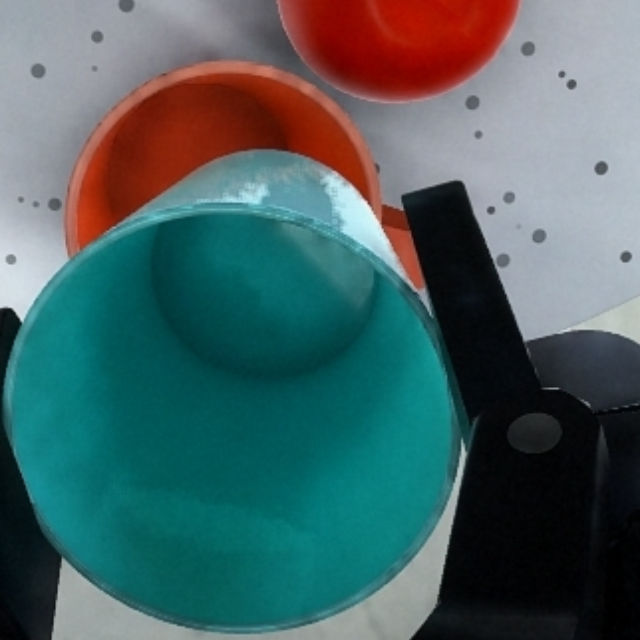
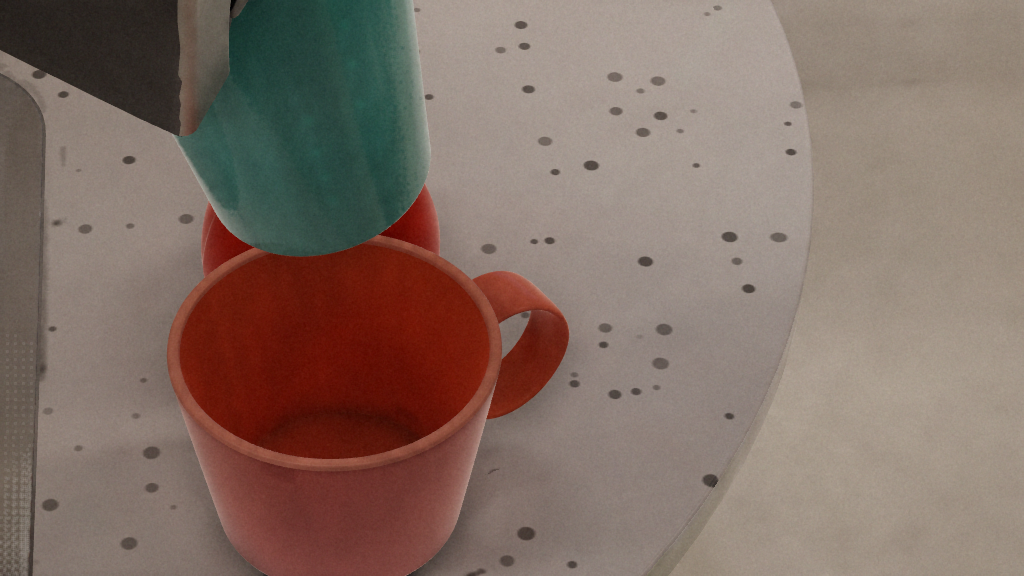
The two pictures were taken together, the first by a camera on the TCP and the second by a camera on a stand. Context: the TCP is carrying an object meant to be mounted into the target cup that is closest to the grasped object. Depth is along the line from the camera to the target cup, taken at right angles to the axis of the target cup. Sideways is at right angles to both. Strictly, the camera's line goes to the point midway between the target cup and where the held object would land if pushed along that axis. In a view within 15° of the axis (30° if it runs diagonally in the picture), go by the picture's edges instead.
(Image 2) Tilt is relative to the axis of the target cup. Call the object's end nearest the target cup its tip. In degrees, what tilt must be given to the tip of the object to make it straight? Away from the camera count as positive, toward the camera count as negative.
-8°

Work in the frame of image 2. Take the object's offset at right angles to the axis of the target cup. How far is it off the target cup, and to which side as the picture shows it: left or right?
1.4 mm to the left

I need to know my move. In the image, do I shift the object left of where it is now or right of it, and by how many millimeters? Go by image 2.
Right of it, 1.4 mm

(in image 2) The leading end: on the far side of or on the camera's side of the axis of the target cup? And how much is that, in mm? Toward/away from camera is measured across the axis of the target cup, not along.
2.4 mm to the far side
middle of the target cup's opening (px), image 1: (226, 222)
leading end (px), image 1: (265, 266)
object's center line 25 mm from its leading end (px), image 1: (255, 314)
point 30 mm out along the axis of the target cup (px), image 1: (253, 269)
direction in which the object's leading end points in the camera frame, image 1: [0.09, -0.25, 0.96]
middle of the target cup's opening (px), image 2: (334, 342)
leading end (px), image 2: (320, 171)
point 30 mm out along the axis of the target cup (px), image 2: (330, 214)
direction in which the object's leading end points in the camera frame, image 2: [0.14, 0.60, 0.79]
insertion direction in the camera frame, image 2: [-0.03, 0.72, 0.69]
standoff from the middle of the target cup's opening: 37.5 mm
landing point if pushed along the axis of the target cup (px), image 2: (326, 333)
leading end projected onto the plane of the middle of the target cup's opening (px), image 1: (230, 207)
